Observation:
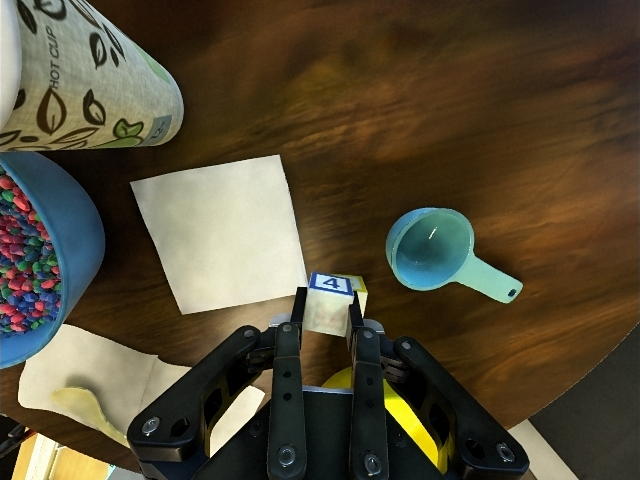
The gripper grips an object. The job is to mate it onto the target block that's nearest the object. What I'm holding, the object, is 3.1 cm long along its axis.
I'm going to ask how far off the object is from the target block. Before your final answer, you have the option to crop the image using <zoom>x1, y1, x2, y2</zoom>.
<zoom>230, 200, 390, 360</zoom>
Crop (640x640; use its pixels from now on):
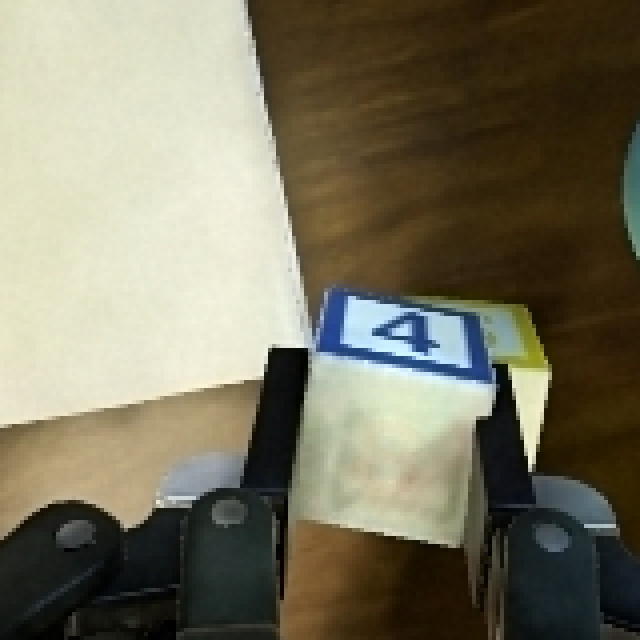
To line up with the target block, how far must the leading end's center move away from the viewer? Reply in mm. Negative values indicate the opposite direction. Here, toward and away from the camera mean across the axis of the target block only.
16.3
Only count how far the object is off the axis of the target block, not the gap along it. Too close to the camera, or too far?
Too close.
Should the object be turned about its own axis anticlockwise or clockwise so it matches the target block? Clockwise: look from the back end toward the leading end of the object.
Anticlockwise
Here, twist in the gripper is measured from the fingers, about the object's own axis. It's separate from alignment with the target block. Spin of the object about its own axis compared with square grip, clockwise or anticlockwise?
Clockwise
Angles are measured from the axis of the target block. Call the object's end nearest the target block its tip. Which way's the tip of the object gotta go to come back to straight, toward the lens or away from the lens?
Toward
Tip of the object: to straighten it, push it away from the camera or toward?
Toward
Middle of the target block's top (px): (467, 430)
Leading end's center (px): (390, 371)
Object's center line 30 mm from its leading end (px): (391, 451)
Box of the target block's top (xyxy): [385, 356, 553, 500]
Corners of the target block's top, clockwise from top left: (401, 356), (553, 370), (530, 500), (385, 487)
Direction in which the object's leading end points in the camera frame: [0.03, -0.21, 0.98]
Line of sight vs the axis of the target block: 33 deg
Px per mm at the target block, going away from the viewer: 4.4
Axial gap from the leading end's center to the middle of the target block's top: 2.3 mm
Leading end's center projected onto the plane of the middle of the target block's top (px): (390, 365)
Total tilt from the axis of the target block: 5 deg
